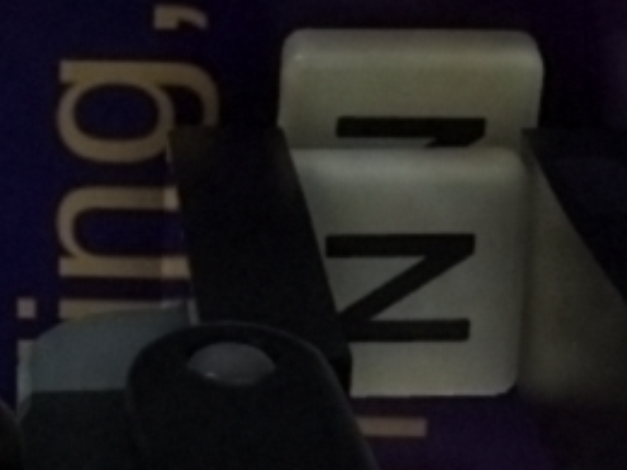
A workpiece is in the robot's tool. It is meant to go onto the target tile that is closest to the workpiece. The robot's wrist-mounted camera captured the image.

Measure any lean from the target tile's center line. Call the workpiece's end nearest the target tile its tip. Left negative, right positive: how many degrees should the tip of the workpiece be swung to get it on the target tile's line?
4.4°
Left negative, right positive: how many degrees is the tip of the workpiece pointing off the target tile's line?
-4.4°
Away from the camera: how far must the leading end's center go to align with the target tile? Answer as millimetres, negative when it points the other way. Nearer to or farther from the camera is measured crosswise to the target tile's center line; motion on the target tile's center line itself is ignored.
-6.9
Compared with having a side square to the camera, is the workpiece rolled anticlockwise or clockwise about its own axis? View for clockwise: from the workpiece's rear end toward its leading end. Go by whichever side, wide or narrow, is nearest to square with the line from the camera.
Clockwise
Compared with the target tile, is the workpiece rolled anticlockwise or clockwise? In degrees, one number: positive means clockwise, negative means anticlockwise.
-0.5
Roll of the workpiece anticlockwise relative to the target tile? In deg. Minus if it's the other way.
0.5
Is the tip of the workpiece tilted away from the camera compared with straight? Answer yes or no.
yes
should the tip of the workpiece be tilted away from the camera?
no
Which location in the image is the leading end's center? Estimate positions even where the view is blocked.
[389, 262]
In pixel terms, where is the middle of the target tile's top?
[407, 166]
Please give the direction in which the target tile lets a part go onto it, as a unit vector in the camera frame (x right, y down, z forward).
[0.04, -0.50, 0.87]
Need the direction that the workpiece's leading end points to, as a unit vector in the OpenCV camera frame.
[0.00, -0.35, 0.94]
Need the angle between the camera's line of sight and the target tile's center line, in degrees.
32.6°
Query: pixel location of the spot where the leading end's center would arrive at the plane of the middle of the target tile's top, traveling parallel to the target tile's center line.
[386, 246]
